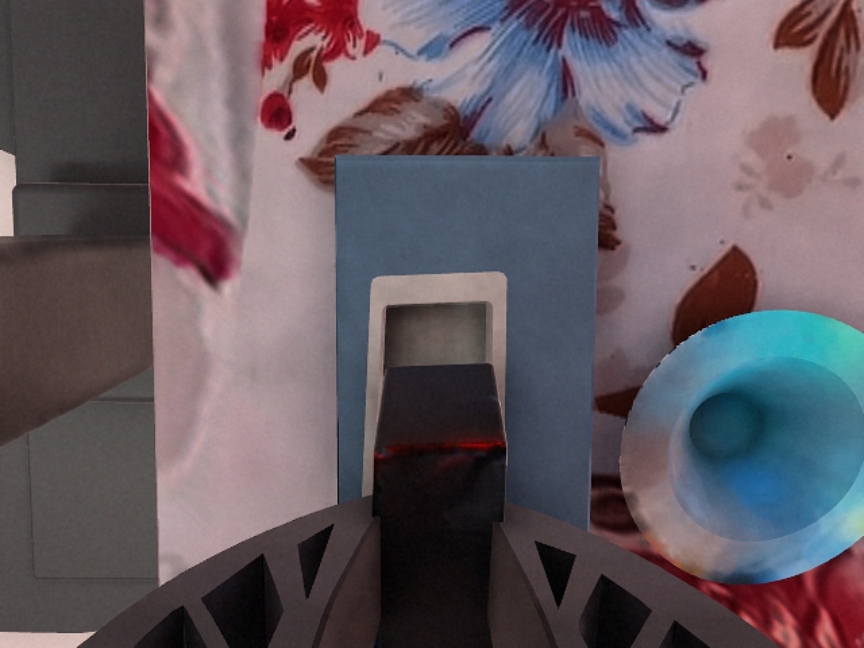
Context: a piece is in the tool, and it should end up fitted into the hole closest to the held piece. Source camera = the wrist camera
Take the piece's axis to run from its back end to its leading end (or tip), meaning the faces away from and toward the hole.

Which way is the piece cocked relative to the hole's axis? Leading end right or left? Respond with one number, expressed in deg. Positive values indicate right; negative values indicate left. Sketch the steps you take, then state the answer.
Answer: Leading end at (433, 483)
20 mm back along its center line: (433, 559)
If it were straight, that would be at (434, 527)
The difference has a component of 2.3 px left
At about 7.2 px/mm, that's 2.3 / 7.2 = 0.3 mm
Its back end leans asin(0.3 / 20) = 1° that way, so its leading end points right
=> 1

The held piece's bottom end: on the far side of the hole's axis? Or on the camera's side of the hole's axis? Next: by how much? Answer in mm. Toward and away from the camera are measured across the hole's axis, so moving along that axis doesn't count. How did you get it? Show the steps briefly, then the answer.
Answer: Leading end at (433, 483), hole at (431, 432)
Gap along the axis ≈ 9.3 mm
Pushed straight in, it lands at (432, 466)
Its miss has a component of 34.4 px away from the camera
Scale that way ≈ 5.63 px/mm
Offset = 34.4 / 5.63 = 6.1 mm
=> 6.1 mm to the far side

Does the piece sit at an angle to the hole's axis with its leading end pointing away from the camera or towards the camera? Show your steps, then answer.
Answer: If it were straight, the piece would be seen about 18° from end-on
It's seen about 32° from end-on
Its back end leans 32 - 18 = 14° away from the camera, so its leading end points towards the camera
=> towards

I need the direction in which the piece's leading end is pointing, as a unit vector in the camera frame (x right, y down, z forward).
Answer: [0.00, -0.35, 0.93]

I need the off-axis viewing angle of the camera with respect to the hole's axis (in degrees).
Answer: 14
